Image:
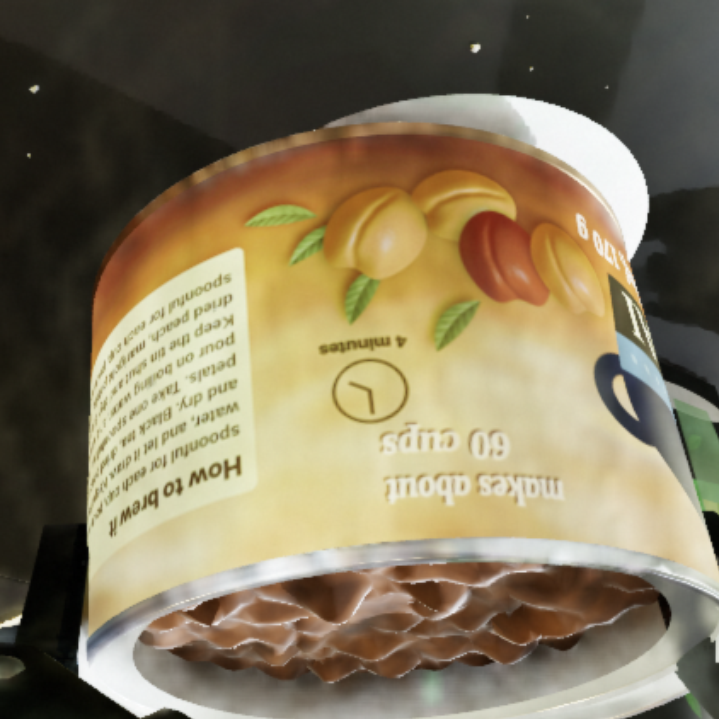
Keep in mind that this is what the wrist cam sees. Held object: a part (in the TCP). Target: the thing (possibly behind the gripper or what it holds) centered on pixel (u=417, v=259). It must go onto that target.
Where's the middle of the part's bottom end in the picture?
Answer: (351, 311)

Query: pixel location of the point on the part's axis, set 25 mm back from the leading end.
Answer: (368, 446)

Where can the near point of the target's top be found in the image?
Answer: (399, 99)

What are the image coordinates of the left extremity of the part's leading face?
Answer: (103, 351)

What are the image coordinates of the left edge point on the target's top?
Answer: (202, 296)

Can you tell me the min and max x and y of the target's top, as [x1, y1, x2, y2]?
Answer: [198, 96, 647, 376]

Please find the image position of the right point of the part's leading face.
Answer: (623, 268)

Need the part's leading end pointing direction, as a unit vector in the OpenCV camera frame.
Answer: [-0.02, -0.86, 0.52]

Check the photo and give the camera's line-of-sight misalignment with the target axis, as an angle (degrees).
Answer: 53

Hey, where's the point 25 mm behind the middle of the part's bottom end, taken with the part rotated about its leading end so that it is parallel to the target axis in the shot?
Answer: (369, 446)

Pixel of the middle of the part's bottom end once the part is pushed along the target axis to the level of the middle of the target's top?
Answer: (346, 275)

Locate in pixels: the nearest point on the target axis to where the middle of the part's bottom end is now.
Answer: (423, 295)

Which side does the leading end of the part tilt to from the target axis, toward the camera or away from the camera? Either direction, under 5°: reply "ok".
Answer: ok

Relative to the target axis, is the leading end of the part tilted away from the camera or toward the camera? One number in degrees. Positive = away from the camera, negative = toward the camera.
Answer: 0

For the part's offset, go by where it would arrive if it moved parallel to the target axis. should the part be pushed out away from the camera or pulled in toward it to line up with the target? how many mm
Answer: pulled in toward the camera, 1 mm

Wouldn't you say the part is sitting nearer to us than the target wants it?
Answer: No

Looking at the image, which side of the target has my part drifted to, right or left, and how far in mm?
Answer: Left, 12 mm

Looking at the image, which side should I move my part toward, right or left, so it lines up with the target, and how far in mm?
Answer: Right, 12 mm

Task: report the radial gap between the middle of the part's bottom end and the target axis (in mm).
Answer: 12
